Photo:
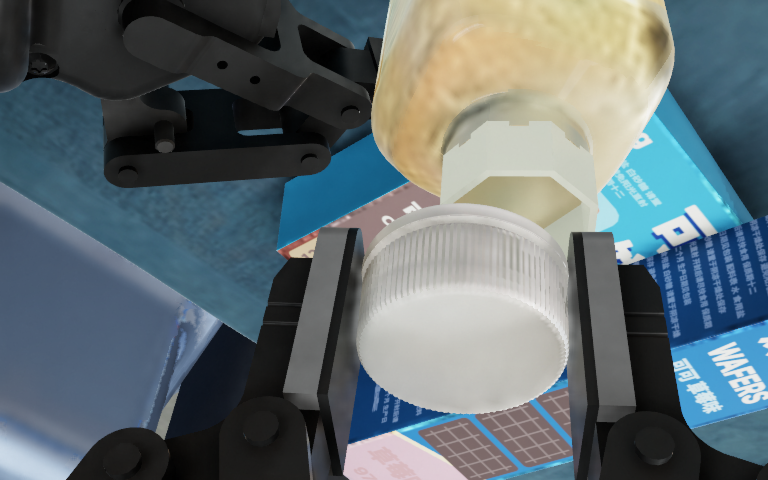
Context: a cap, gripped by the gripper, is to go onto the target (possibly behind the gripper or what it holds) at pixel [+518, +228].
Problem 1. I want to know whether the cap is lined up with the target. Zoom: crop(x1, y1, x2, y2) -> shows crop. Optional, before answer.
crop(220, 0, 680, 460)
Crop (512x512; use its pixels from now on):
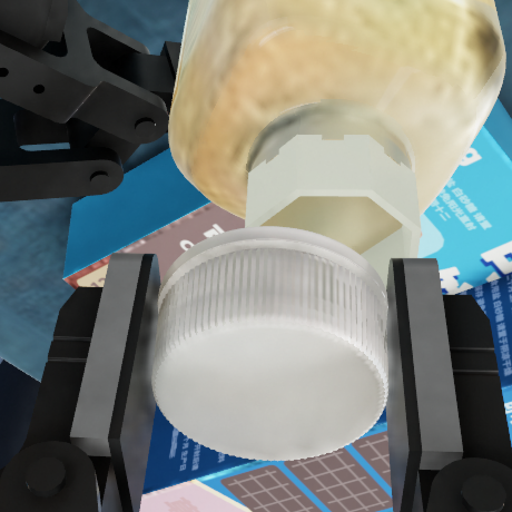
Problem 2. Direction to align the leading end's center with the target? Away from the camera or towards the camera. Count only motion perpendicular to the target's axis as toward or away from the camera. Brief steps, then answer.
Leading end at x=271, y=308, target at x=332, y=254
Gap along the axis ≈ 14.2 mm
Pushed straight on, it lands at x=273, y=247
Its miss has a component of 7.0 px towards the camera
Scale that way ≈ 4.22 px/mm
Offset = 7.0 / 4.22 = 1.7 mm
Final answer: Away
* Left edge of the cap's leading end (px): x=158, y=307
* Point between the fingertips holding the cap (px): x=270, y=321
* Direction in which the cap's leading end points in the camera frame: [0.09, -0.71, 0.69]
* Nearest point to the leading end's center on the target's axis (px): x=333, y=315
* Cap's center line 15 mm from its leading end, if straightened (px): x=269, y=381
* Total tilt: 1°
